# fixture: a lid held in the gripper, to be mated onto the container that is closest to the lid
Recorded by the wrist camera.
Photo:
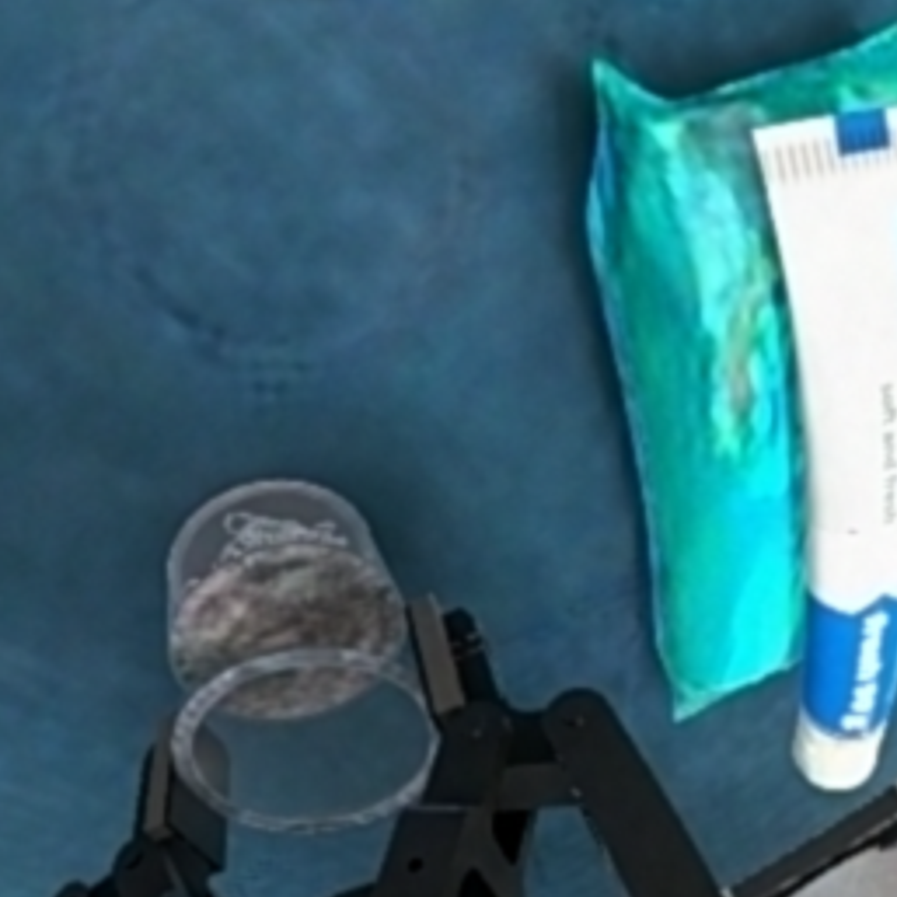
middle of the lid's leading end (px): [310, 732]
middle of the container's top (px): [288, 640]
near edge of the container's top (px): [266, 545]
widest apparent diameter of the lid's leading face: 271 px
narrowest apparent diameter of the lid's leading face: 179 px
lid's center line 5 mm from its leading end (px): [312, 749]
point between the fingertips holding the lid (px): [309, 687]
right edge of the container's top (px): [405, 614]
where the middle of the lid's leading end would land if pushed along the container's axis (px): [291, 648]
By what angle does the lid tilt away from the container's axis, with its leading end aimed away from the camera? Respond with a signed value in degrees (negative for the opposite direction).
1.6
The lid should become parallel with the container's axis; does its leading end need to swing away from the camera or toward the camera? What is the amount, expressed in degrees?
toward, 1.6°
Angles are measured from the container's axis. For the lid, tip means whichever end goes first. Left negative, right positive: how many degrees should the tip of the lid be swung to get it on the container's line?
-6.1°
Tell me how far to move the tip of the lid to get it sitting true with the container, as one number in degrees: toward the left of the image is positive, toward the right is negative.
6.1°
